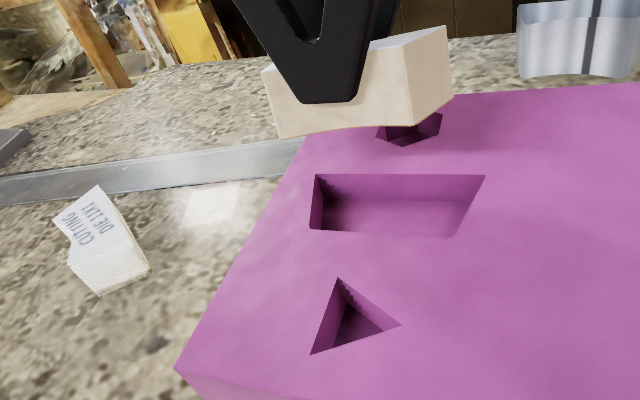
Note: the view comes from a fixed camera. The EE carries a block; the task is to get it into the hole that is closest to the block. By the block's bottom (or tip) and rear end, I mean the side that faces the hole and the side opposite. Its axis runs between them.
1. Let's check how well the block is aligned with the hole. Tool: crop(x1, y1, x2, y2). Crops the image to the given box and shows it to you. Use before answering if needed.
crop(260, 30, 600, 370)
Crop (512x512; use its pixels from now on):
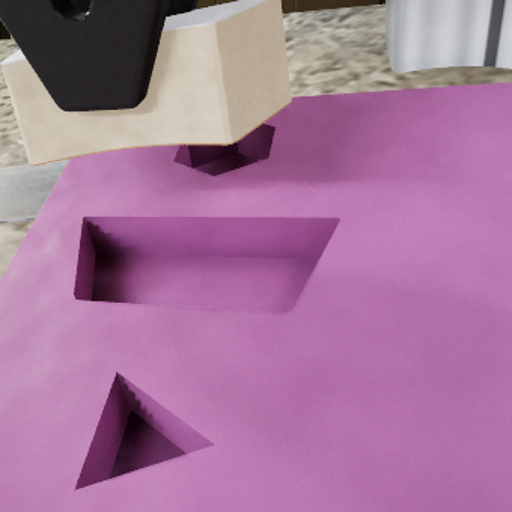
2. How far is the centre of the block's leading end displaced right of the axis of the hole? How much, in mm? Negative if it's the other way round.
-2.9
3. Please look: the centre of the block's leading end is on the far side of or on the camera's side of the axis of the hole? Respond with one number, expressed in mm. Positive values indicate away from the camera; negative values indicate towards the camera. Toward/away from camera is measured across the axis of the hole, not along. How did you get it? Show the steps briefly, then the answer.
Bottom at (143, 136), hole at (188, 258)
Gap along the axis ≈ 22.3 mm
Pushed straight in, it lands at (166, 231)
Its miss has a component of 31.2 px away from the camera
Scale that way ≈ 3.38 px/mm
Offset = 31.2 / 3.38 = 9.2 mm
Answer: 9.2
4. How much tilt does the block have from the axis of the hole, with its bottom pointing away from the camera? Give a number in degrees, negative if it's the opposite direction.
-16
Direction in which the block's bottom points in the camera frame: [0.23, 0.88, 0.40]
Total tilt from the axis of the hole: 16°
